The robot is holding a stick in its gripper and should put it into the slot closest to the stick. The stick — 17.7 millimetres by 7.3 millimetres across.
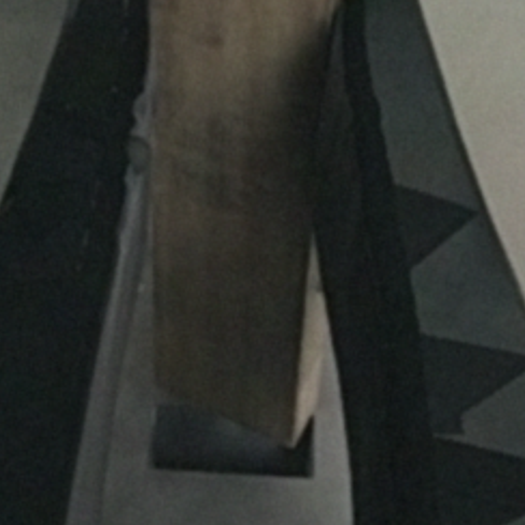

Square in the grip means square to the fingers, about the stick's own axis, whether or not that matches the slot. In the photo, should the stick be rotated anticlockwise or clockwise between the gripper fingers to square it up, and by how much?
It should be rotated 25° anticlockwise between the fingers.
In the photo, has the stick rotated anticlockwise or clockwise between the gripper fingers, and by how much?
It has rotated 25° clockwise between the fingers.
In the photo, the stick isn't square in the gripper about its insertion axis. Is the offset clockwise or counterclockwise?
Clockwise
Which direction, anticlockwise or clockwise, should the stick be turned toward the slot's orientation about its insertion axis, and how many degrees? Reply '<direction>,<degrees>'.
anticlockwise,23
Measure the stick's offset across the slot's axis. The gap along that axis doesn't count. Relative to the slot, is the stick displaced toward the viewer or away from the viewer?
Away from the viewer
